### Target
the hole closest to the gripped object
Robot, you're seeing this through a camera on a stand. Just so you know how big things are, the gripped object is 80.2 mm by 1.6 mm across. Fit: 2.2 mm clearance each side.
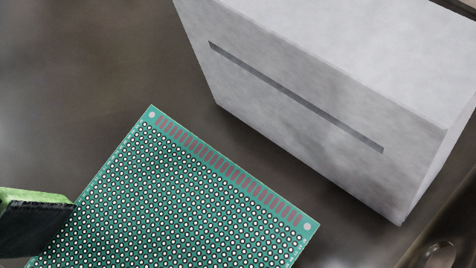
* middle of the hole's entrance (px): (288, 93)
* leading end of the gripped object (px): (230, 160)
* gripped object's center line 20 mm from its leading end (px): (197, 204)
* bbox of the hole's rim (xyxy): [207, 40, 384, 154]
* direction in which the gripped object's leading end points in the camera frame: [0.59, -0.80, 0.12]
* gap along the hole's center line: 35.3 mm
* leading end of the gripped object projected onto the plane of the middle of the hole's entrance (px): (288, 92)
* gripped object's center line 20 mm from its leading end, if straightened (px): (195, 201)
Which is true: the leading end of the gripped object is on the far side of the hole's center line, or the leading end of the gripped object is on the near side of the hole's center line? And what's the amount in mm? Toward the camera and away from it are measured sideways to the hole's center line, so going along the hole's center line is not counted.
near side, 0.2 mm
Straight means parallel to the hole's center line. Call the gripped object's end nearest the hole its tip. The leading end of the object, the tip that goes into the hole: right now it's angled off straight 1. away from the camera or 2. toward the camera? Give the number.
2
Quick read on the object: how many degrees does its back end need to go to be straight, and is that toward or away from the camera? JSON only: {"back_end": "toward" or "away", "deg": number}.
{"back_end": "toward", "deg": 7}
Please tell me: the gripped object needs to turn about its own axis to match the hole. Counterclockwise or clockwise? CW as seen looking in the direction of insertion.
counterclockwise
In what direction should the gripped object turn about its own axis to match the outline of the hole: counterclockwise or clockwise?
counterclockwise
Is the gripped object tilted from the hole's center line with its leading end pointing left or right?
left
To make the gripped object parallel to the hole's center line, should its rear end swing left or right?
left
